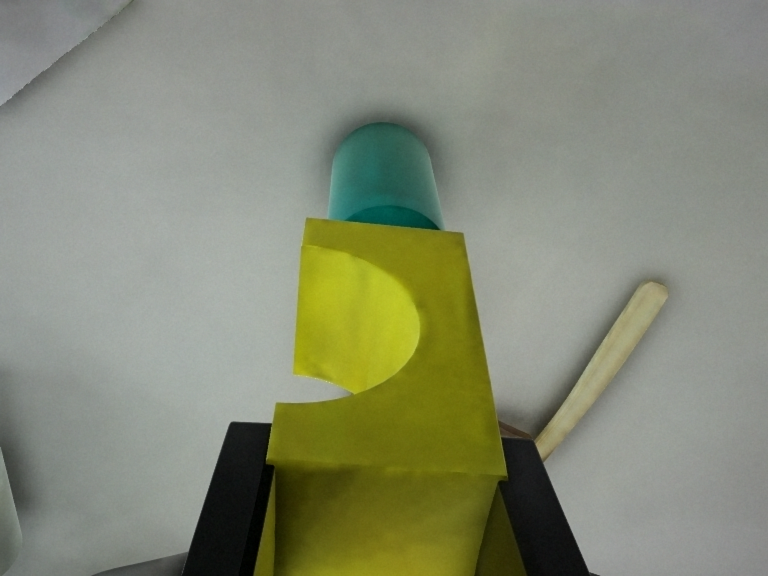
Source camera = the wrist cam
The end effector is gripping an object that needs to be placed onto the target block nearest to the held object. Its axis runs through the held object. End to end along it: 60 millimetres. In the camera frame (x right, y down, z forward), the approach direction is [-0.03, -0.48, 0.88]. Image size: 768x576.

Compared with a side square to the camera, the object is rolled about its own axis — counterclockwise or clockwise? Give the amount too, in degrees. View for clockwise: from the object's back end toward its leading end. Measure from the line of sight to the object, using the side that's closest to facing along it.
6.0 deg clockwise
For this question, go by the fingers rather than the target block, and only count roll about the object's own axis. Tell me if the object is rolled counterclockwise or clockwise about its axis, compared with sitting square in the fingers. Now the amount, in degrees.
1.3 deg clockwise
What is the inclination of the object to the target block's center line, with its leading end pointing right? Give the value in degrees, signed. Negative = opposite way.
+1.9
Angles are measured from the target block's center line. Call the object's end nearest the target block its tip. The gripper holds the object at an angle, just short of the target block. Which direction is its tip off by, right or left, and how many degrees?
Right, 1.9 degrees
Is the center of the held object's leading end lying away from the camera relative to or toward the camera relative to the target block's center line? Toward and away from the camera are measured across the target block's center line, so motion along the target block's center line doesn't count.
Toward
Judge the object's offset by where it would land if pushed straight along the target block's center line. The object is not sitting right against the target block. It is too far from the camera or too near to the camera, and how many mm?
Too near to the camera, by 5.8 mm.
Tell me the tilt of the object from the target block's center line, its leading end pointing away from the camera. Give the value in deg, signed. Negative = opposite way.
-4.5
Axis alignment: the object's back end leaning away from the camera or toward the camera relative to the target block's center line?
Away
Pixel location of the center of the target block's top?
(387, 265)
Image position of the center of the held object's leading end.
(377, 290)
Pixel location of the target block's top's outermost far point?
(390, 321)
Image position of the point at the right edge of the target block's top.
(452, 261)
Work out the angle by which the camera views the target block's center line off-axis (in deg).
27.3
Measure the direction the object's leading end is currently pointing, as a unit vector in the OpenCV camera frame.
[0.00, -0.55, 0.83]
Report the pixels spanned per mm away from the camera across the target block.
4.0
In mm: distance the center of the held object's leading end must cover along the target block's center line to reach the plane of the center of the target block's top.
21.1 mm
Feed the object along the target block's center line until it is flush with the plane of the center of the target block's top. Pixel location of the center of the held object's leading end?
(374, 242)
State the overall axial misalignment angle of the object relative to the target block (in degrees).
4.8
